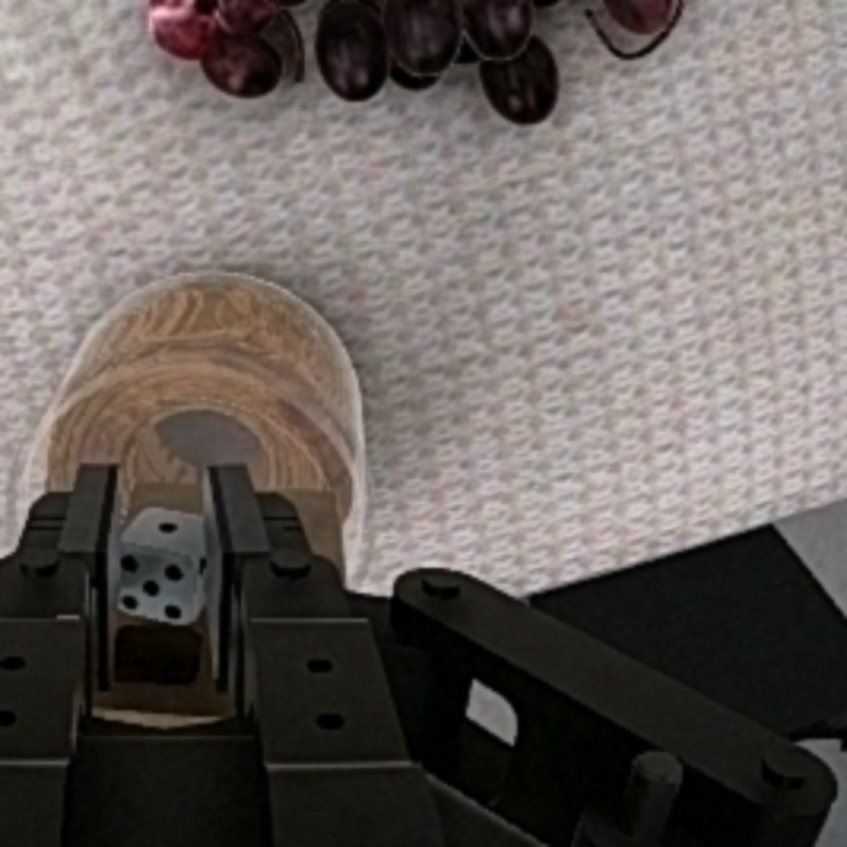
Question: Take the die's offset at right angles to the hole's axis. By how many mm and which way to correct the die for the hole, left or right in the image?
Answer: 2 mm left
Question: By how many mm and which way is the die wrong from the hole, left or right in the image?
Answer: 2 mm right
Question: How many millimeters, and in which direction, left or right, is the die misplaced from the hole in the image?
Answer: 2 mm, right
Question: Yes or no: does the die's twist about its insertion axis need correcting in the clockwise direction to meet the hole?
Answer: No
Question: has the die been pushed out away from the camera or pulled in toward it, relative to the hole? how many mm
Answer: pushed out away from the camera, 10 mm
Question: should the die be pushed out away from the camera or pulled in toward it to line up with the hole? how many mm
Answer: pulled in toward the camera, 10 mm
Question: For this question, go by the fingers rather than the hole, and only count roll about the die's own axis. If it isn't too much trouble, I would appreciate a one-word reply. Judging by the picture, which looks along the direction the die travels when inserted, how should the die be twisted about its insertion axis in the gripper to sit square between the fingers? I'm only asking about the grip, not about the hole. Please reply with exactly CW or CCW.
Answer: CCW
